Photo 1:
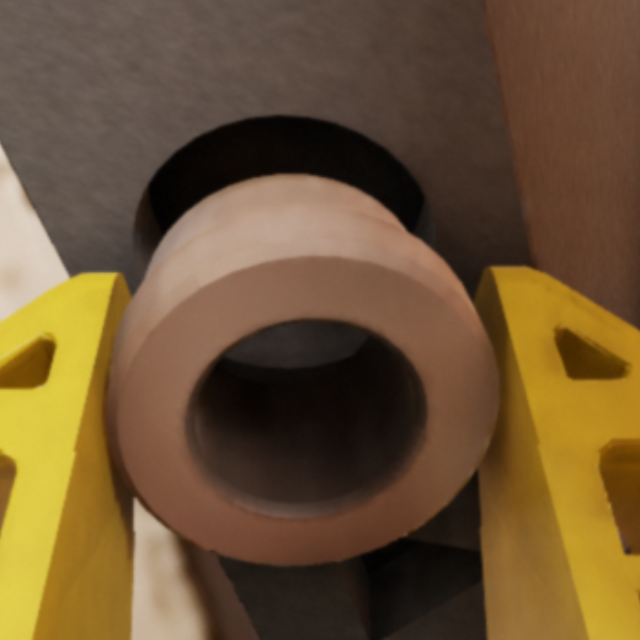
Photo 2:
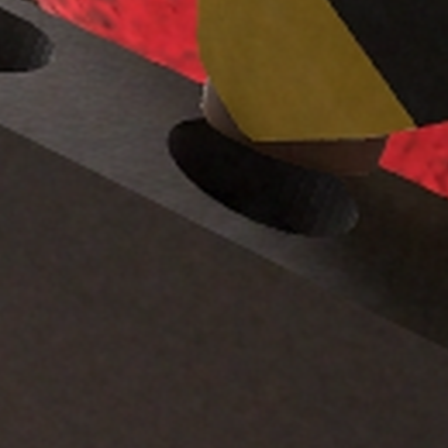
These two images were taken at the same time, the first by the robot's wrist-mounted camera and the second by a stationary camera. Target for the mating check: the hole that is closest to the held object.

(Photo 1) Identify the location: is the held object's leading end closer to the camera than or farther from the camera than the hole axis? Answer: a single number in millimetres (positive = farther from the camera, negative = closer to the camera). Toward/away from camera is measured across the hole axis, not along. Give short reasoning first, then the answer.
Photo 1: leading end at (284, 301), hole at (284, 252)
Photo 2: leading end at (286, 140), hole at (262, 171)
Let g be the gap along the axis, d the offset away from photo 1's camera, and s the offset to the right in photo 1
s ≈ 0.3 mm
In photo 1 it looks 5.1 mm out along the axis: 0.56 g + 0.83 d = 5.1
In photo 2 it looks 5.8 mm out along the axis: 0.92 g - 0.14 d + 0.37 s = 5.8
Solving: g = 6.5 mm, d = 1.8 mm
=> 1.8

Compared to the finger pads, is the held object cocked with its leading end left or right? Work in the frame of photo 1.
Left

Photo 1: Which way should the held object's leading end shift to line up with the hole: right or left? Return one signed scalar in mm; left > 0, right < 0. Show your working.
Leading end at (284, 301), hole at (284, 252)
Gap along the axis ≈ 6.5 mm
Pushed straight in, it lands at (285, 266)
Its miss has a component of 2.3 px right
Scale that way ≈ 9.19 px/mm
Offset = 2.3 / 9.19 = 0.3 mm
=> 0.3

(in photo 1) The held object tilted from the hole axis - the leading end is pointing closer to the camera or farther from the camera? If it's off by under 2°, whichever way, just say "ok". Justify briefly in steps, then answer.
Leading end at (284, 301)
20 mm back along its center line: (304, 411)
If it were straight, that would be at (279, 435)
The difference has a component of 22.8 px closer to the camera
At about 8.2 px/mm, that's 22.8 / 8.2 = 2.8 mm
Its back end leans asin(2.8 / 20) = 8° that way, so its leading end points farther from the camera
=> Farther

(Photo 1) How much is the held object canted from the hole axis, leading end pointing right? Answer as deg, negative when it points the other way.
-6

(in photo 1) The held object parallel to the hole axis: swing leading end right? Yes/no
Yes
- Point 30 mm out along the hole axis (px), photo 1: (276, 448)
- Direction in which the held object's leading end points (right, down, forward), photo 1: [-0.10, -0.50, 0.86]
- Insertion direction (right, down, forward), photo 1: [0.02, -0.62, 0.79]
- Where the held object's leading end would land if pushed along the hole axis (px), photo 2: (271, 176)

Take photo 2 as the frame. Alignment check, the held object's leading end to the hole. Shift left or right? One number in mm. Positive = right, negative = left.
-1.8
